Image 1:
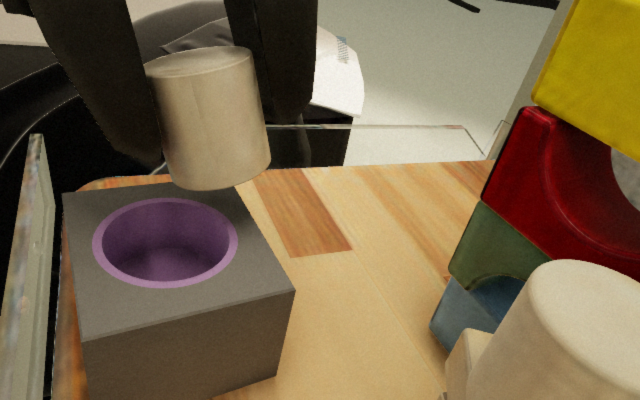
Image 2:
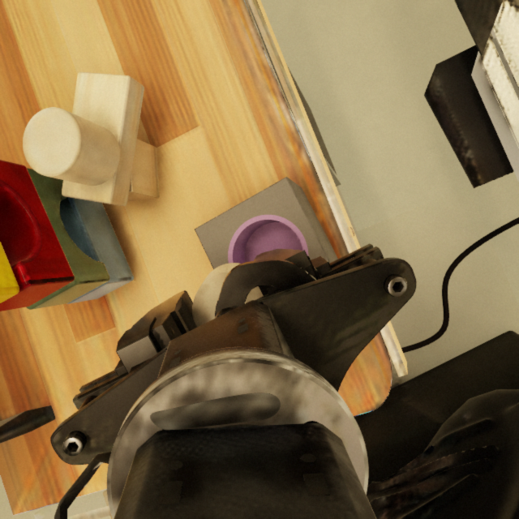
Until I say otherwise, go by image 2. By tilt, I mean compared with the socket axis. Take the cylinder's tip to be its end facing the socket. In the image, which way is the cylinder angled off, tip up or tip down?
Tip up

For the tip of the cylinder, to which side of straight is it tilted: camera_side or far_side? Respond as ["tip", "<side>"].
["tip", "far_side"]

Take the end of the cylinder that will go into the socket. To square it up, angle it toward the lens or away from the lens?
Toward the lens

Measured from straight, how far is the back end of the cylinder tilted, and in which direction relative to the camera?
16°, toward the camera

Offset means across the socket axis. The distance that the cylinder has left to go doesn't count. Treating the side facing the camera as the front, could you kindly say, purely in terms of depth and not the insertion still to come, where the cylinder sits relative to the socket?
Behind it

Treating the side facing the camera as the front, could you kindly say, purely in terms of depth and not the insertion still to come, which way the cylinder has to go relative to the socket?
Toward the front

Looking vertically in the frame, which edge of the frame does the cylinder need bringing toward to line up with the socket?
The top edge

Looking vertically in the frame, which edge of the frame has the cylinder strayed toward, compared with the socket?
The bottom edge
